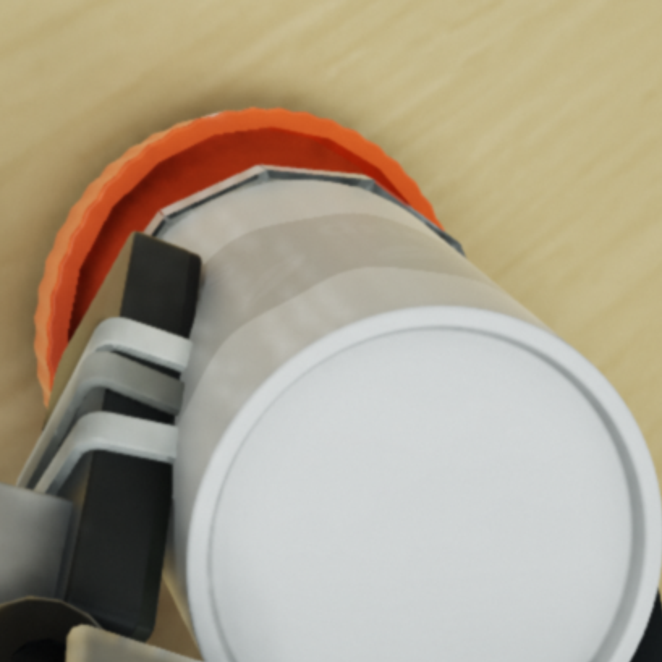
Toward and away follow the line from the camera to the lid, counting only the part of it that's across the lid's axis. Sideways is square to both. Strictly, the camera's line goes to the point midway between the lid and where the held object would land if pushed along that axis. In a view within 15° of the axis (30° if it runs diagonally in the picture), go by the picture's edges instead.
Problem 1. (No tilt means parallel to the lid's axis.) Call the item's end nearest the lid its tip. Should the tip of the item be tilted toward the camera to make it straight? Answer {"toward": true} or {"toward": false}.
{"toward": true}
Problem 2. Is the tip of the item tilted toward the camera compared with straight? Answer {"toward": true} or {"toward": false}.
{"toward": false}
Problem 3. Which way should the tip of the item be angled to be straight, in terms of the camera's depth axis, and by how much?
Toward the camera, 8°
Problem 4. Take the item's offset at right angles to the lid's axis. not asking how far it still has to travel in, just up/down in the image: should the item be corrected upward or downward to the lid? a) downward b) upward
b
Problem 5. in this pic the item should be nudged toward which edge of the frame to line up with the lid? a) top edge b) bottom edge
a
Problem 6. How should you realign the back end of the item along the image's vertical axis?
Tilt it up
